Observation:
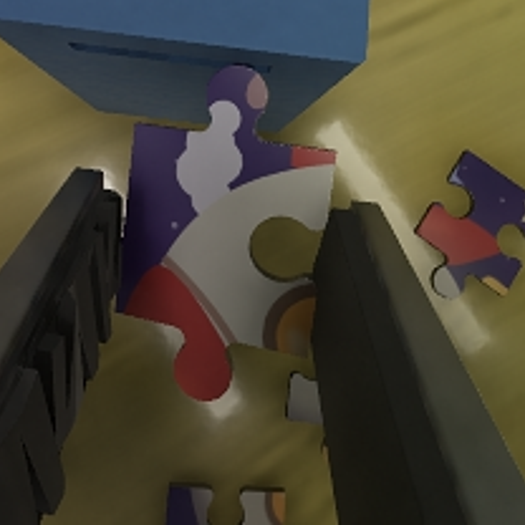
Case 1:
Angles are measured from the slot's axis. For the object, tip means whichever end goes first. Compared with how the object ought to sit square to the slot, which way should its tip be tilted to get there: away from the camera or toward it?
Away from the camera

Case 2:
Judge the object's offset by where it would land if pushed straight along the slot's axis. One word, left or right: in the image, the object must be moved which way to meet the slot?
left

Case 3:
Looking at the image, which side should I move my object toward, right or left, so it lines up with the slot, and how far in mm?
Left, 11 mm

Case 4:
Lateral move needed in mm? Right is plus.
-11 mm

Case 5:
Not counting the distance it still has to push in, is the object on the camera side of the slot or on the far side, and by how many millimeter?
On the camera side, 5 mm.

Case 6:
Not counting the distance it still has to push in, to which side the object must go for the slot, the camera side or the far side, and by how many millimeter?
To the far side, 5 mm.
